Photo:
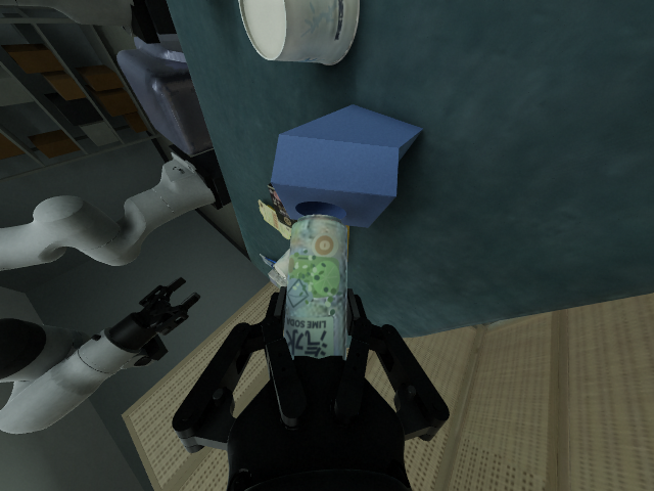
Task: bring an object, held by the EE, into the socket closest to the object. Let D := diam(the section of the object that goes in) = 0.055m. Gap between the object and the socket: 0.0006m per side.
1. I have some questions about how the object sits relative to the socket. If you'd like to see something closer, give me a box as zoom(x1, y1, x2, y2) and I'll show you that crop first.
zoom(170, 100, 460, 390)
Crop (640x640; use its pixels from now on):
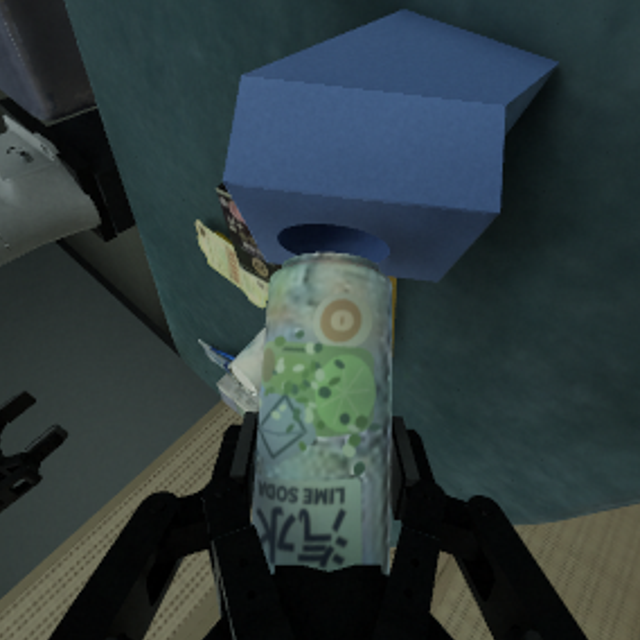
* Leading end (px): [331, 268]
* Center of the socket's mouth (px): [333, 247]
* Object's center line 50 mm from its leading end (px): [327, 380]
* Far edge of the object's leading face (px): [330, 283]
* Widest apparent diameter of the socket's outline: 113 px
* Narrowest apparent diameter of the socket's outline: 39 px
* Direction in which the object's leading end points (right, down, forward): [0.03, -0.98, 0.21]
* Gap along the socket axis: 16 mm
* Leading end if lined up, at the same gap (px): [329, 278]
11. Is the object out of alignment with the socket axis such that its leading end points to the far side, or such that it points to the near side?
Far side
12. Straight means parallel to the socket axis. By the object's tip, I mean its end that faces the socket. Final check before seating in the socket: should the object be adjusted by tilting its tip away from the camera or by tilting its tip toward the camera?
It should be adjusted by tilting its tip 2.2° toward the camera.
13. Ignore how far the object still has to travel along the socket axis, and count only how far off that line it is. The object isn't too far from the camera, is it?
No, it isn't.
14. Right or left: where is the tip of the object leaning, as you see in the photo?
left
